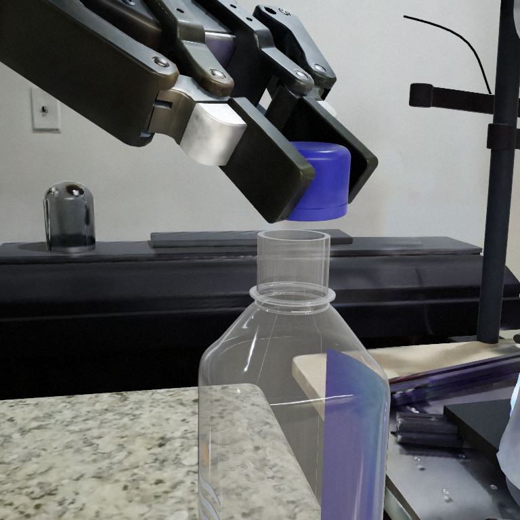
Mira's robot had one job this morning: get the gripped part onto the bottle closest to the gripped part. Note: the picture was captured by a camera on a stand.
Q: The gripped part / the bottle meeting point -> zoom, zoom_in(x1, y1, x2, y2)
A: zoom_in(190, 130, 360, 300)
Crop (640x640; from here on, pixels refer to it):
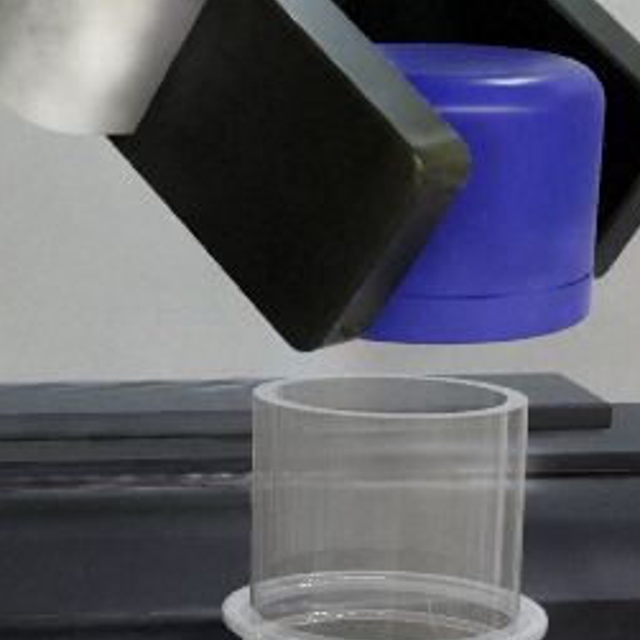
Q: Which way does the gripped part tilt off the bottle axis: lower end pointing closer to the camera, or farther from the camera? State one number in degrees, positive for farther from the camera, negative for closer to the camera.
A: 7
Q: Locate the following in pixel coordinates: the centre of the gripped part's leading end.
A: (424, 305)
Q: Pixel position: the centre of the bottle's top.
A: (390, 394)
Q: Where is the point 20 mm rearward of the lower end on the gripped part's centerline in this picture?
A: (432, 83)
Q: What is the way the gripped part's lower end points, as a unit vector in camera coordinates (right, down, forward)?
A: [-0.01, 0.95, 0.32]
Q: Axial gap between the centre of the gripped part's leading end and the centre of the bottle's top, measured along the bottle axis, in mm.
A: 8.3 mm
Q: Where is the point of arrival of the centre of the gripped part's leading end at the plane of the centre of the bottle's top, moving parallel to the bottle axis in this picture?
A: (421, 395)
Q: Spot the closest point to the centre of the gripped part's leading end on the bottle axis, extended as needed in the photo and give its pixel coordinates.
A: (393, 304)
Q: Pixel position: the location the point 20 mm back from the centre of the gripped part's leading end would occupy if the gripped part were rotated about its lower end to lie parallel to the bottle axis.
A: (433, 81)
